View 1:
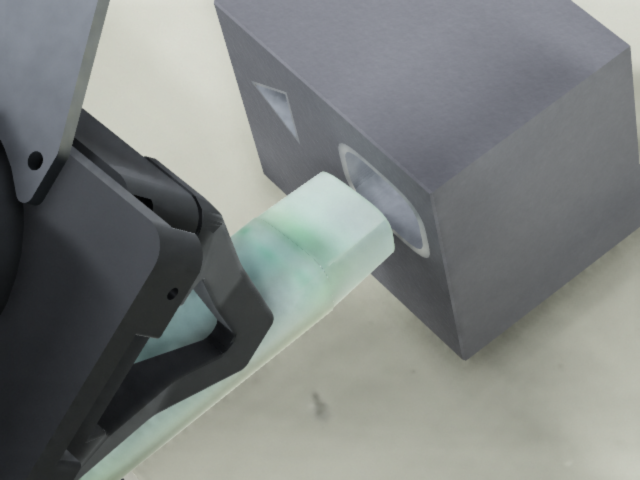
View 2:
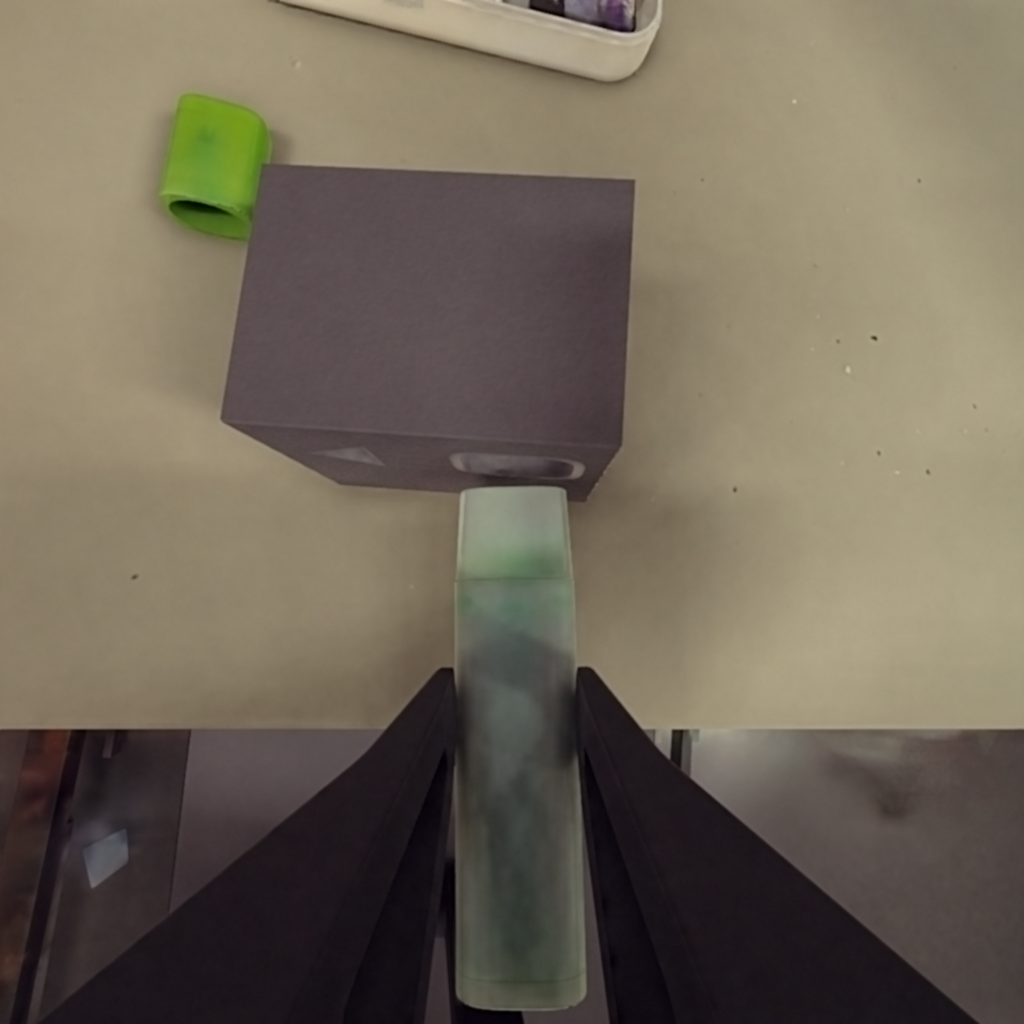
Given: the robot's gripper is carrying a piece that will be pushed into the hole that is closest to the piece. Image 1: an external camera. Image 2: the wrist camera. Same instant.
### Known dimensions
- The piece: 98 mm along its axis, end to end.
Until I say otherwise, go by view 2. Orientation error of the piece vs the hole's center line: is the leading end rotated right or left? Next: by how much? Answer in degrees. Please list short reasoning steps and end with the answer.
Leading end at (513,495)
50 mm back along its center line: (517,720)
If it were straight, that would be at (495,716)
The difference has a component of 21.1 px right
At about 4.57 px/mm, that's 21.1 / 4.57 = 4.6 mm
Its tail end leans asin(4.6 / 50) = 5° that way, so its leading end points left
Answer: Left, 5°
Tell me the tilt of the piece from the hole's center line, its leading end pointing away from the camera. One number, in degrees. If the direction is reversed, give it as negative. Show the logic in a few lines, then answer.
Leading end at (513,495)
50 mm back along its center line: (517,720)
If it were straight, that would be at (495,716)
The difference has a component of 4.0 px closer to the camera
At about 1.19 px/mm, that's 4.0 / 1.19 = 3.4 mm
Its tail end leans asin(3.4 / 50) = 4° that way, so its leading end points farther from the camera
Answer: 4
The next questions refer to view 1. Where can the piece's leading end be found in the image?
(357,212)
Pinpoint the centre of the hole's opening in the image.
(383,200)
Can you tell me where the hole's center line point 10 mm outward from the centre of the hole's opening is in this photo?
(350,225)
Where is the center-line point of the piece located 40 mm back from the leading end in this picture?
(228,315)
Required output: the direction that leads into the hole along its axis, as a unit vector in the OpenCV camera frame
[0.78, -0.57, 0.27]
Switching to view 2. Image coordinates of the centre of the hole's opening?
(517,467)
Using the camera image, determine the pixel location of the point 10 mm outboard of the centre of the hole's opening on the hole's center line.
(513,507)
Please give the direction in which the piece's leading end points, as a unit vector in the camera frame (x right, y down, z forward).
[-0.02, -0.98, 0.20]
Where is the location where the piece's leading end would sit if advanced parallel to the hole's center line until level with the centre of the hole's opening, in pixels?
(515,464)
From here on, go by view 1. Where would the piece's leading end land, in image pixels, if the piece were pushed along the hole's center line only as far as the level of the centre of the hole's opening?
(381,194)
